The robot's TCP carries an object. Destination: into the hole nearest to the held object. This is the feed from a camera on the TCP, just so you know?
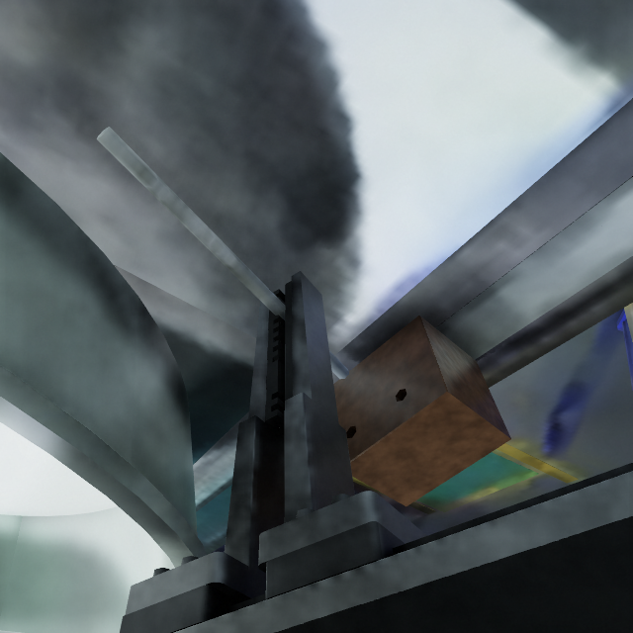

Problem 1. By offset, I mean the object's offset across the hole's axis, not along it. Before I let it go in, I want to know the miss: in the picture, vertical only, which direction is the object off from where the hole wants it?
Down
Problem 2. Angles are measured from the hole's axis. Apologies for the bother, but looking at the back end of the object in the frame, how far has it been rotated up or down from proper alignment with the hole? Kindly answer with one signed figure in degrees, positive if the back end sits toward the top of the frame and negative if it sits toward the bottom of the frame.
+9°
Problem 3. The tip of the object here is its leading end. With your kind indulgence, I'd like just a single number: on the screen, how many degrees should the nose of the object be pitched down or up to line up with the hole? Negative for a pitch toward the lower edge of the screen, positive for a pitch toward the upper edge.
+9°
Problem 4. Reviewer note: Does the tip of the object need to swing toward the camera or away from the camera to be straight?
The tip needs to swing 7° toward the camera.
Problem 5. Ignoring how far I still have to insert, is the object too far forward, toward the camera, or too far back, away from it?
It's too far back.
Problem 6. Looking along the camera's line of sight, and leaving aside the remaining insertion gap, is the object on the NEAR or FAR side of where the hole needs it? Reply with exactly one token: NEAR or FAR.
FAR
